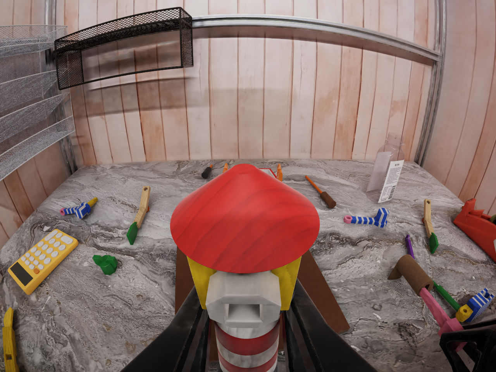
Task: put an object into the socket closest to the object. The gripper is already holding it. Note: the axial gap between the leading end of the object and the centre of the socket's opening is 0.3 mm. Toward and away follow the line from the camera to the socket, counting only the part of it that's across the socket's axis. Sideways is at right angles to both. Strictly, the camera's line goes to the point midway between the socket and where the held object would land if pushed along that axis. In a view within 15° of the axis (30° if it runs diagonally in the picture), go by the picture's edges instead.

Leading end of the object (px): [421, 290]
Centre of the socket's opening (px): [425, 289]
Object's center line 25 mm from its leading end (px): [431, 304]
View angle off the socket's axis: 60 degrees
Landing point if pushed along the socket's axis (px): [421, 290]
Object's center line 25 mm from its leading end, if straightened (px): [432, 304]
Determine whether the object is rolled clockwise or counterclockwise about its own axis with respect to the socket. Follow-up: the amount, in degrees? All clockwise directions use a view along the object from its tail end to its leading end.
Can't tell exactly from this view: probably between 15 degrees clockwise and 27 degrees counterclockwise. I'd look again from closer, or from another side.
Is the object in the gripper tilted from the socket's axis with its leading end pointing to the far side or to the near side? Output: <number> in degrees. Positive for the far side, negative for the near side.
2
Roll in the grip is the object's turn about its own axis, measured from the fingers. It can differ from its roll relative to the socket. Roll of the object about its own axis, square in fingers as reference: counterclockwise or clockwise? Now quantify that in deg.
Unclear from this view: probably between 22 degrees clockwise and 20 degrees counterclockwise. I'd look again from closer, or from another side.
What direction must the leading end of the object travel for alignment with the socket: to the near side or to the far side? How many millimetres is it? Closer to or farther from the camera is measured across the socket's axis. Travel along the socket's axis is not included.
Can't tell exactly from this view: somewhere between 3 mm to the near side and 8 mm to the far side. A closer look or another angle would help.
